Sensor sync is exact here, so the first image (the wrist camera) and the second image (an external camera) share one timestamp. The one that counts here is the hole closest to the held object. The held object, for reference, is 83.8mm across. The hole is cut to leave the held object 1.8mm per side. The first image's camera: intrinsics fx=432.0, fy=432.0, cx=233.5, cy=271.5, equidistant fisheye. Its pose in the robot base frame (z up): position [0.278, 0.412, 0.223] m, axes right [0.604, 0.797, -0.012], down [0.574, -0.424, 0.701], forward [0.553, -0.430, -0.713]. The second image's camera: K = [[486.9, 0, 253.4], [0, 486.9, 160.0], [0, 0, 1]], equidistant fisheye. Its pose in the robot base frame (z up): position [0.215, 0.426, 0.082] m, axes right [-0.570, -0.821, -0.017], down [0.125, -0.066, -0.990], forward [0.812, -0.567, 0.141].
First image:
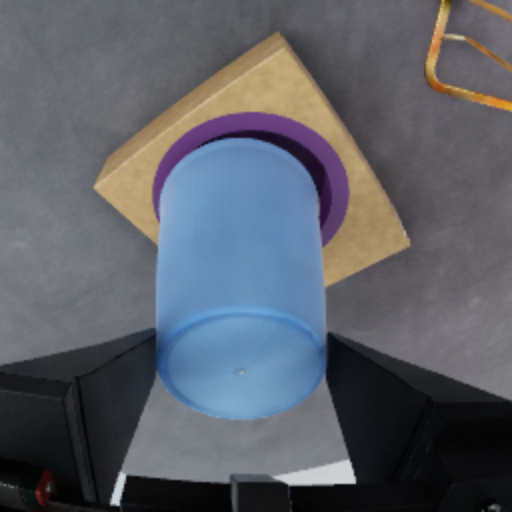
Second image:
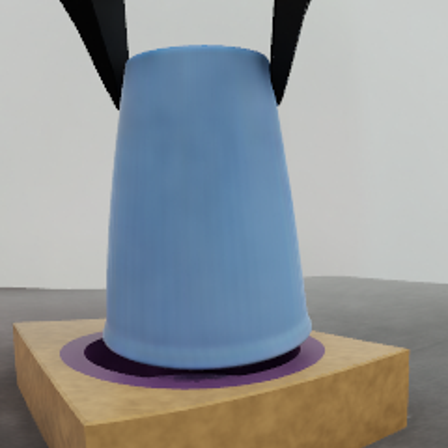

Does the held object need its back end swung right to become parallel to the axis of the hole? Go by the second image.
yes
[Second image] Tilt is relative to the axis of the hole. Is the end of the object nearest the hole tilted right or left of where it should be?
right
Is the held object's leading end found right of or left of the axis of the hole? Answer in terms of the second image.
right
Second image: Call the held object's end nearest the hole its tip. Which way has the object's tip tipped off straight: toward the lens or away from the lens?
Away from the lens, by 8°.
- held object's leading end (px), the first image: (239, 213)
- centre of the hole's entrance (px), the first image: (251, 203)
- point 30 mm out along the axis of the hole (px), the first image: (252, 239)
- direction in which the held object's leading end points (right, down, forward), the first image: [0.01, -0.59, 0.80]
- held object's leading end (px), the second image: (207, 329)
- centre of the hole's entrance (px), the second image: (192, 348)
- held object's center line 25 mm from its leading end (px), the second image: (204, 269)
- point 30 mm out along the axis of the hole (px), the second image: (190, 275)
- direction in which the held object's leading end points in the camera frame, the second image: [0.03, 1.00, 0.00]
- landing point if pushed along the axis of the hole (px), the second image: (207, 348)
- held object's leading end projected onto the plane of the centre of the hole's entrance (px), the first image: (239, 204)
